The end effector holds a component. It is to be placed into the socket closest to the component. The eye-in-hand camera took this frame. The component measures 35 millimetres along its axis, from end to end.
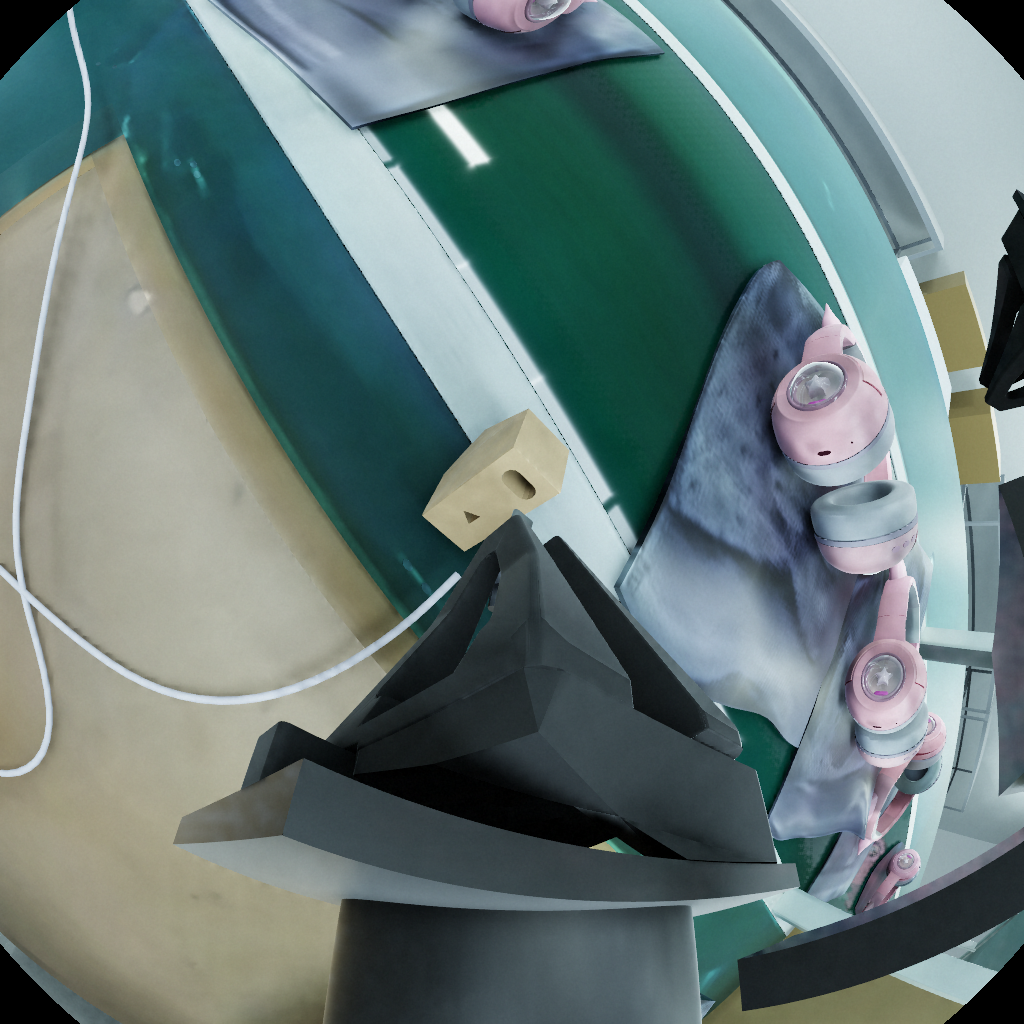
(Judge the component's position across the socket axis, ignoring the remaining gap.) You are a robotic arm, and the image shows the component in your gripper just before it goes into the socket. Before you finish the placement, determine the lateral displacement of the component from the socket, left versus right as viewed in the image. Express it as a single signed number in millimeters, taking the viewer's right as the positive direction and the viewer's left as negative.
+4.5 mm
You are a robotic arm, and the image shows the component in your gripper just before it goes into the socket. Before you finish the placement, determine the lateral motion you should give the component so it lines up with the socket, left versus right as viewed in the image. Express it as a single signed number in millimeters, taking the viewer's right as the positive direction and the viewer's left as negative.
-4.5 mm
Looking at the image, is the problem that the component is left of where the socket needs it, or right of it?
It's right of it.
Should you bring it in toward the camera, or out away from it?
In toward the camera
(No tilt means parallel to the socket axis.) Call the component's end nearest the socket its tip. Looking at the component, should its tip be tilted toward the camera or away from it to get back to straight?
away
